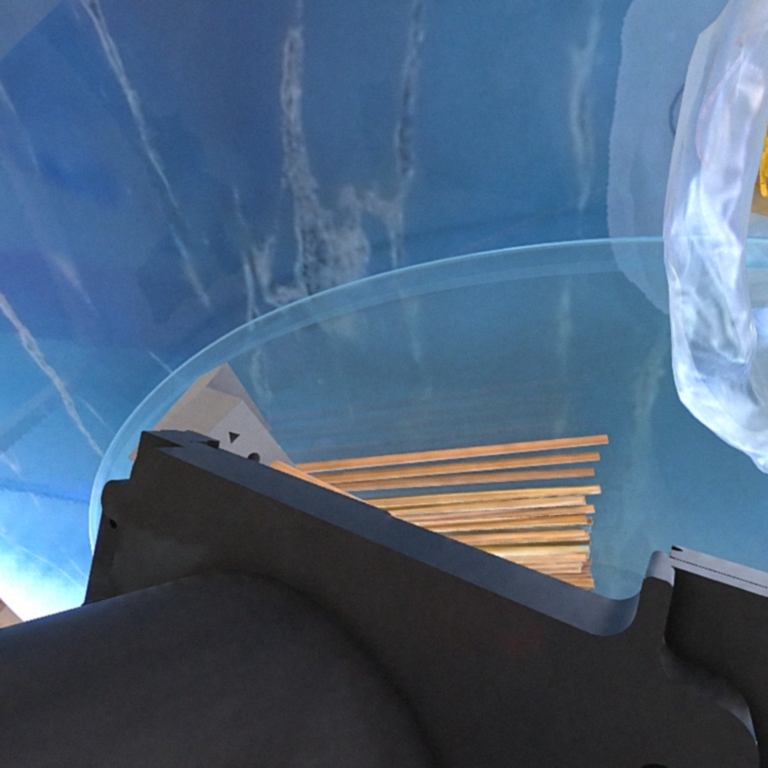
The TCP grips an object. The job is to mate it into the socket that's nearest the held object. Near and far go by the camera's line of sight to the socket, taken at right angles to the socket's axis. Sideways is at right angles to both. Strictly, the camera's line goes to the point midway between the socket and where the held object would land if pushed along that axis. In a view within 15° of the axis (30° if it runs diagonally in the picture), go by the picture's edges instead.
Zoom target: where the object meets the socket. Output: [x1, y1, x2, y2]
[210, 390, 310, 490]
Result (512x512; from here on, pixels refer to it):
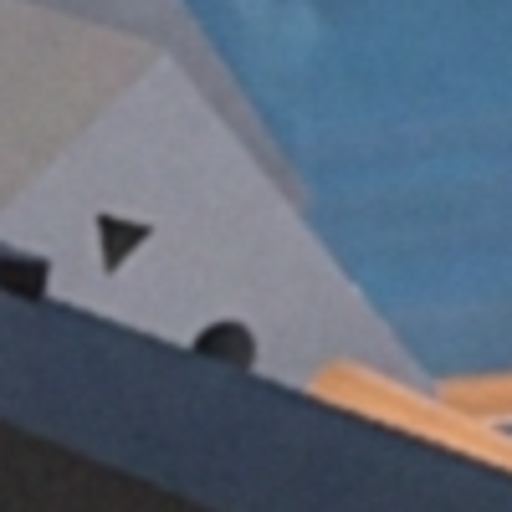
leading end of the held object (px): (333, 393)
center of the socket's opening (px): (221, 357)
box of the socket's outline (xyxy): [187, 320, 255, 394]
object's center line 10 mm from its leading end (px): (391, 421)
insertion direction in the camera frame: [-0.70, -0.15, 0.69]
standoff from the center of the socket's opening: 24 mm
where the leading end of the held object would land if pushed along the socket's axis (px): (206, 331)
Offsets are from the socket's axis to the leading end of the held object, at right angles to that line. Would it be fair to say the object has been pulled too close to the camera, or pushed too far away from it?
pulled
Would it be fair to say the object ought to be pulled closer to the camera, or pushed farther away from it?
pushed
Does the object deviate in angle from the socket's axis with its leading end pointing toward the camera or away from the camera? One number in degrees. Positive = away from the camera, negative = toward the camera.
0
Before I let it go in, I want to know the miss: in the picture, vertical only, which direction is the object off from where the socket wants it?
Up
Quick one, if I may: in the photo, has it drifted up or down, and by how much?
Up, 2 mm
